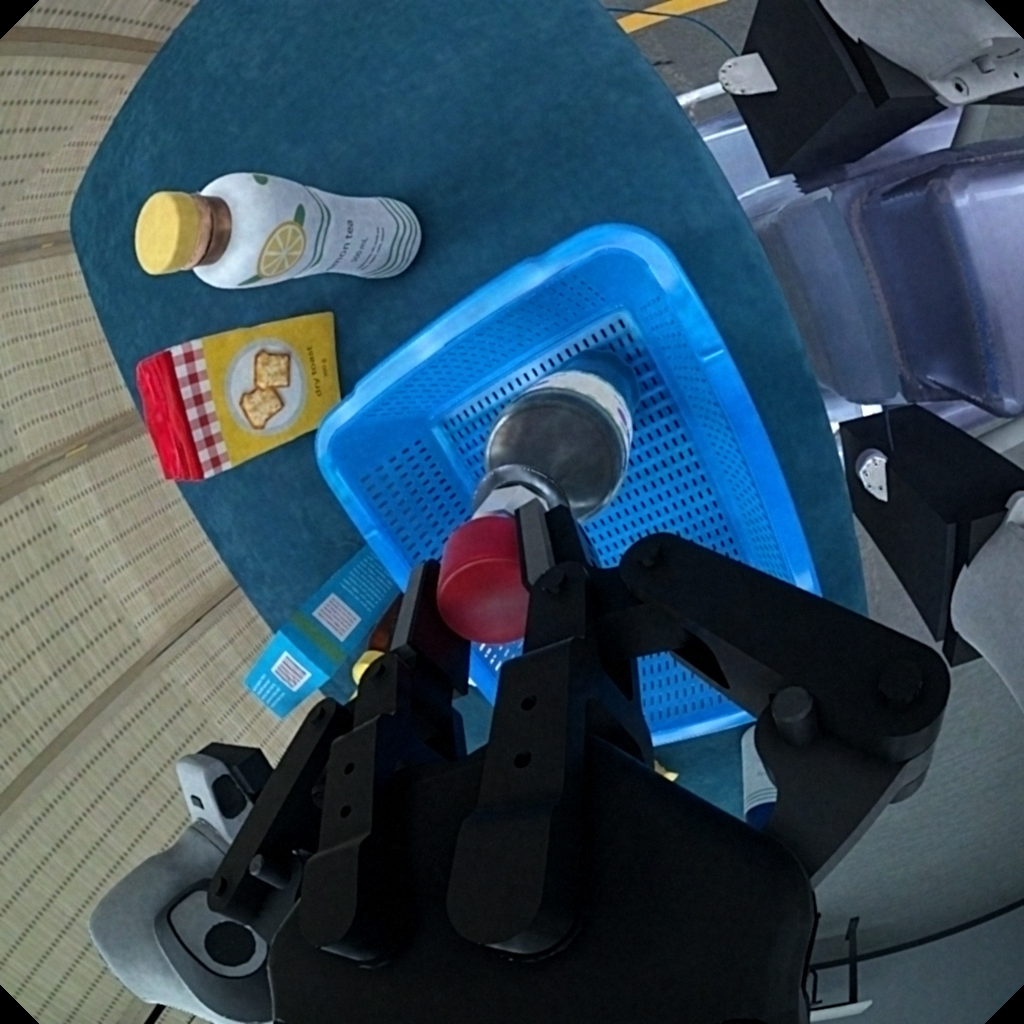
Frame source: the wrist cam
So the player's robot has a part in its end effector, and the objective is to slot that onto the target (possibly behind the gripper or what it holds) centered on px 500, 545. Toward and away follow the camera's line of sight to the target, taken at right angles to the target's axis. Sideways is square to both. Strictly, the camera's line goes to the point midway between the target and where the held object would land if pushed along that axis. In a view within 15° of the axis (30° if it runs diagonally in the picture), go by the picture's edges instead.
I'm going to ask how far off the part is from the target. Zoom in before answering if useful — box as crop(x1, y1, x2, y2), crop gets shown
crop(440, 470, 590, 620)
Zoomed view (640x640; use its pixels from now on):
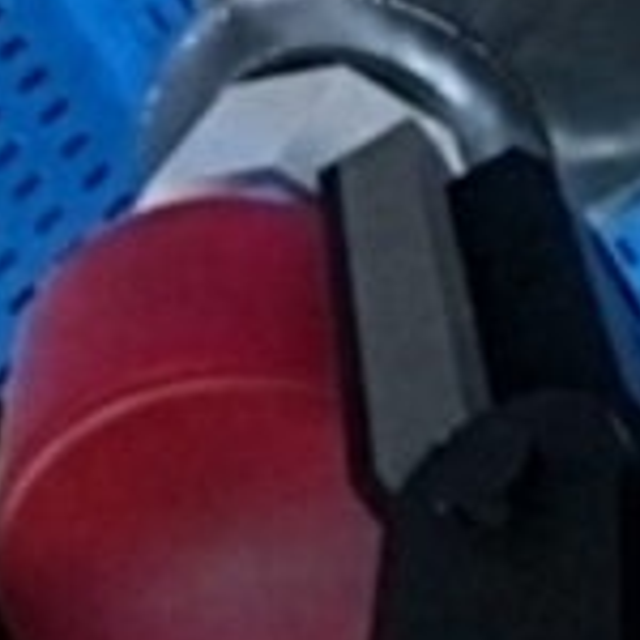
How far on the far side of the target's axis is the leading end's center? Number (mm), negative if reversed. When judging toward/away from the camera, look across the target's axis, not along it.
2.4
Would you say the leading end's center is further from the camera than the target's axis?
Yes
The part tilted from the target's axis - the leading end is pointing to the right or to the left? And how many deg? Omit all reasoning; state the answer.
Left, 17 degrees
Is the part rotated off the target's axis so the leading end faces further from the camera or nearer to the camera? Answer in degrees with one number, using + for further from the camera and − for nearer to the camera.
9
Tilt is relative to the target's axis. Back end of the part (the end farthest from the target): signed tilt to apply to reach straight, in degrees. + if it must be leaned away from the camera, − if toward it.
9°
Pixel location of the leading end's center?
(228,388)
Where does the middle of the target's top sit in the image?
(259,321)
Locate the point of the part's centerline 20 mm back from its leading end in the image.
(231,568)
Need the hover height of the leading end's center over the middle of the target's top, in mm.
5.2 mm
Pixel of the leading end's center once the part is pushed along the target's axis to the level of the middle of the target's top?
(252,350)
